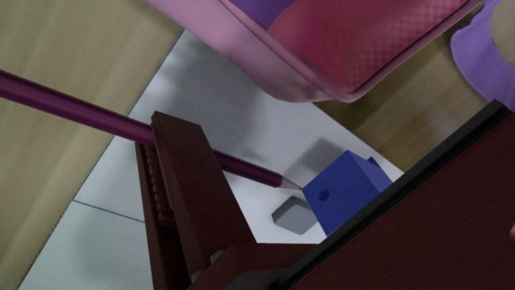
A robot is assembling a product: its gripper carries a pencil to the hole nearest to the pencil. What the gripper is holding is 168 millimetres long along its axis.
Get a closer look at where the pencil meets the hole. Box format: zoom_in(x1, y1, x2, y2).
zoom_in(260, 120, 360, 220)
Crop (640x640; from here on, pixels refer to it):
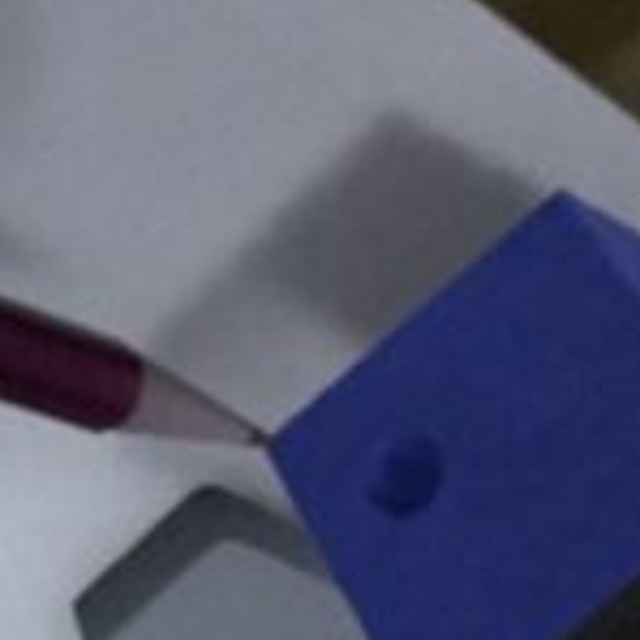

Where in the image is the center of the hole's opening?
(402, 471)

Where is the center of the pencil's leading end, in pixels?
(274, 444)

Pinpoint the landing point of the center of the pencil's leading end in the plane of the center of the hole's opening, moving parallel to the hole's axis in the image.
(401, 484)

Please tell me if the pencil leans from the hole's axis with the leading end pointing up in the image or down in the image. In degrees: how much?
down, 1 degree

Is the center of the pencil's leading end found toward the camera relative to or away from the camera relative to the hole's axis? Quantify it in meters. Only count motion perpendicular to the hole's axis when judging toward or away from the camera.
toward, 0.0003 m

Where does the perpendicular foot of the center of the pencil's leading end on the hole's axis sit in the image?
(275, 431)

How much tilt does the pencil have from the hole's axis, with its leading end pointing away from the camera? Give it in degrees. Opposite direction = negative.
-7

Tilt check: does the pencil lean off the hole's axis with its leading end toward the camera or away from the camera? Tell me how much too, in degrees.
toward, 7 degrees

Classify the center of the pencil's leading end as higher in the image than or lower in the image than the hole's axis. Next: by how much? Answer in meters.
lower, 0.0012 m

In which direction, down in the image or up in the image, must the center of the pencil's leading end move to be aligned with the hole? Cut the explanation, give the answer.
up

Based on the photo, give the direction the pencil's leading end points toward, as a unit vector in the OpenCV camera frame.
[0.75, 0.32, 0.58]
